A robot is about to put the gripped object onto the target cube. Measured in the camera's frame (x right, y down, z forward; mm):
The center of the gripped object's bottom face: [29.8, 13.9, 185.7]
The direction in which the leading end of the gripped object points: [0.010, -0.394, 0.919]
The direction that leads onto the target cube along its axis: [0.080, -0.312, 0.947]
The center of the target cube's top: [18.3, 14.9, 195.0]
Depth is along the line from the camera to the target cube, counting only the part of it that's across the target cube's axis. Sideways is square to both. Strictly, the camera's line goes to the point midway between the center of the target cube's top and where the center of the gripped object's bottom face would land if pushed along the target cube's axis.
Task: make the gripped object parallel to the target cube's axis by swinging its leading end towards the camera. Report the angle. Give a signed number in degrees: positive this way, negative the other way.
-5
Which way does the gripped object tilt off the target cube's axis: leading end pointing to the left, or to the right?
Left
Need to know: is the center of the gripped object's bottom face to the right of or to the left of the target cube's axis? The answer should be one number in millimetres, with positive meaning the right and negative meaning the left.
13
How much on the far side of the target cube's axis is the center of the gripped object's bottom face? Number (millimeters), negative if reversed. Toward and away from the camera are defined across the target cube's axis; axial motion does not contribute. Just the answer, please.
-2
